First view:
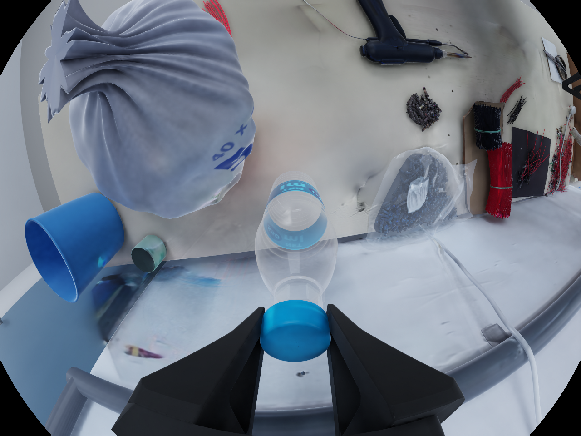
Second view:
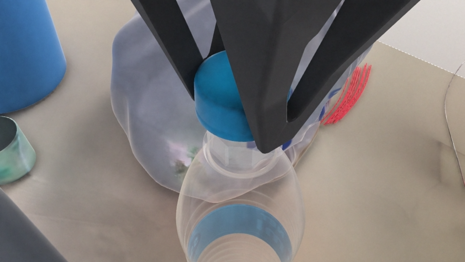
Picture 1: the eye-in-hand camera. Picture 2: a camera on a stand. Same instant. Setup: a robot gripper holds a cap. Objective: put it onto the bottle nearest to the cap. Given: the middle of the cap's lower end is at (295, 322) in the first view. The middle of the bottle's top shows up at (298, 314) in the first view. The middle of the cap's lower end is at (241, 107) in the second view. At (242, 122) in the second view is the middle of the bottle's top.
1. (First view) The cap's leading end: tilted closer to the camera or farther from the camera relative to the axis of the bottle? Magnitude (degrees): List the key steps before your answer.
If it were straight, the cap would be seen about 50° from end-on
It's seen about 48° from end-on
Its back end leans 50 - 48 = 2° closer to the camera, so its leading end points farther from the camera
=> 2 degrees farther

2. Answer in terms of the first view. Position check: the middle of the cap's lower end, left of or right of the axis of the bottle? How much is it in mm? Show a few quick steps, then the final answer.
Leading end at (295, 322), bottle at (298, 314)
Gap along the axis ≈ 6.4 mm
Pushed straight on, it lands at (294, 313)
Its miss has a component of 3.5 px left
Scale that way ≈ 1.94 px/mm
Offset = 3.5 / 1.94 = 1.8 mm
=> 1.8 mm left
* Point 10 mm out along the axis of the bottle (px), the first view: (298, 329)
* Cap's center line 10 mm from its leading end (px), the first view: (295, 338)
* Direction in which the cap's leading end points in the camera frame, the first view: [0.00, -0.36, 0.93]
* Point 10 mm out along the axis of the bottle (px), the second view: (243, 103)
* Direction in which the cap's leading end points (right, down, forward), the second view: [-0.02, 0.65, 0.76]
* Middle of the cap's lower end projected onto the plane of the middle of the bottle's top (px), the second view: (240, 119)

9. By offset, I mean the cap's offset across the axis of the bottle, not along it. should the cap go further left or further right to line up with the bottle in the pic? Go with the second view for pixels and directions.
further right

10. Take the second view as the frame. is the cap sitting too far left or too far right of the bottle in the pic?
too far left
